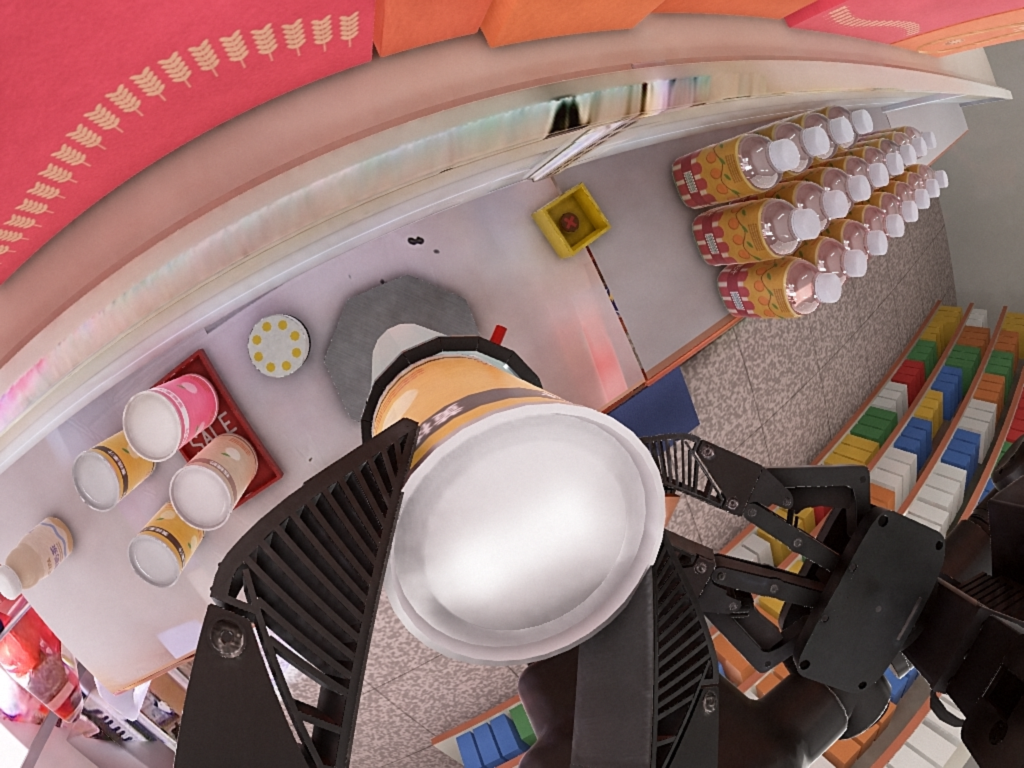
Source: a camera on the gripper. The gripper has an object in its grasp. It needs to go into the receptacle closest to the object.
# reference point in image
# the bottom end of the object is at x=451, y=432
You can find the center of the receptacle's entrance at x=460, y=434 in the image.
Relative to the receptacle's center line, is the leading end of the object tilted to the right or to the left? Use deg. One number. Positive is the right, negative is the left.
-1

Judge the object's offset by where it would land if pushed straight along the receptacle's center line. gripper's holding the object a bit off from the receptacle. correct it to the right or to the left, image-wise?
to the right

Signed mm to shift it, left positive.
-4.3 mm

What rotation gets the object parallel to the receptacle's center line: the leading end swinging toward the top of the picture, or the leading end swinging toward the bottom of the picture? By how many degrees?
0°

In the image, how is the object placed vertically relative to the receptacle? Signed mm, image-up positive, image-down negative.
+2.0 mm

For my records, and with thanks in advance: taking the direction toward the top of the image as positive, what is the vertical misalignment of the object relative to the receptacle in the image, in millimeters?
+2.0 mm
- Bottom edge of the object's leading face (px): x=453, y=504
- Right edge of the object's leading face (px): x=525, y=426
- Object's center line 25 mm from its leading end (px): x=464, y=452
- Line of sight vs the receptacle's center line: 19°
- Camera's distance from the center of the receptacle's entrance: 18.0 cm
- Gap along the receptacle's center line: 3.5 mm
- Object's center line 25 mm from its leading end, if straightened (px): x=463, y=452
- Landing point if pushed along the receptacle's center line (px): x=449, y=430
